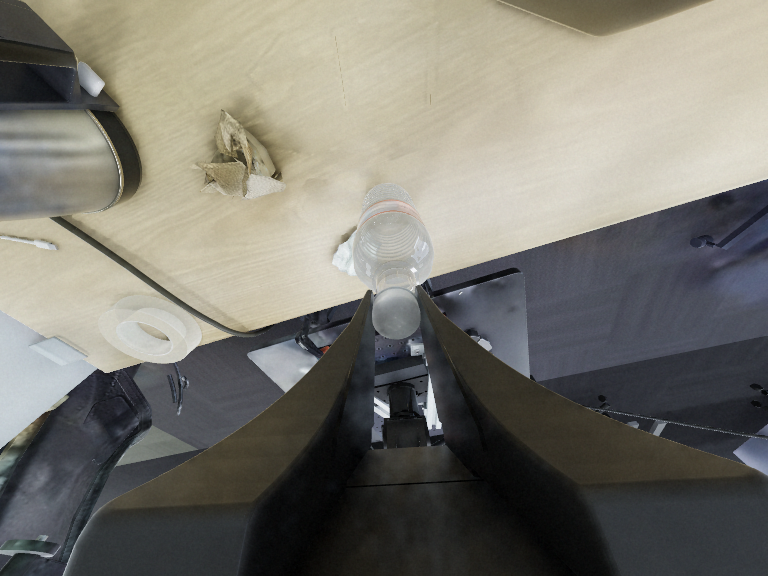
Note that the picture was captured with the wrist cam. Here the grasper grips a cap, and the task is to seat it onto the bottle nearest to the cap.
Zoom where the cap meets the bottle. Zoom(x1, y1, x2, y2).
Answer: zoom(340, 250, 440, 350)
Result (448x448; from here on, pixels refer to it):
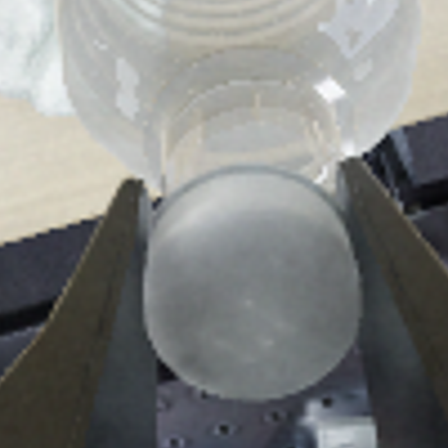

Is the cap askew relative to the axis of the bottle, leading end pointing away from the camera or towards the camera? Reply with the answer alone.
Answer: Away

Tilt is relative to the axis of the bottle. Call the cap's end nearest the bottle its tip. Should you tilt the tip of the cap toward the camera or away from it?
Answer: toward

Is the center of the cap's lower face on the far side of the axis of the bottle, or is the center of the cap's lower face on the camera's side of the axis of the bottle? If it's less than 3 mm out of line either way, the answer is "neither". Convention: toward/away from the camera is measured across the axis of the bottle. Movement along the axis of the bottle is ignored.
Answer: Far side

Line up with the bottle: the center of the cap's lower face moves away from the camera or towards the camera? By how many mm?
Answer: Towards, 5.7 mm
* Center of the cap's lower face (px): (249, 265)
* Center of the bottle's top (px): (255, 188)
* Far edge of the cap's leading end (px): (259, 362)
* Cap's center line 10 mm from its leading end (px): (251, 300)
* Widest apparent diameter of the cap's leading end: 221 px
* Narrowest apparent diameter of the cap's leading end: 200 px
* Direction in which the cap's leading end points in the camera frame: [0.01, -0.34, 0.94]
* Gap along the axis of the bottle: 8.9 mm
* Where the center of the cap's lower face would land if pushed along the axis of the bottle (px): (245, 224)
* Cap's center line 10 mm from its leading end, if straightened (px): (254, 317)
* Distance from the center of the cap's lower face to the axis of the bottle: 6.1 mm
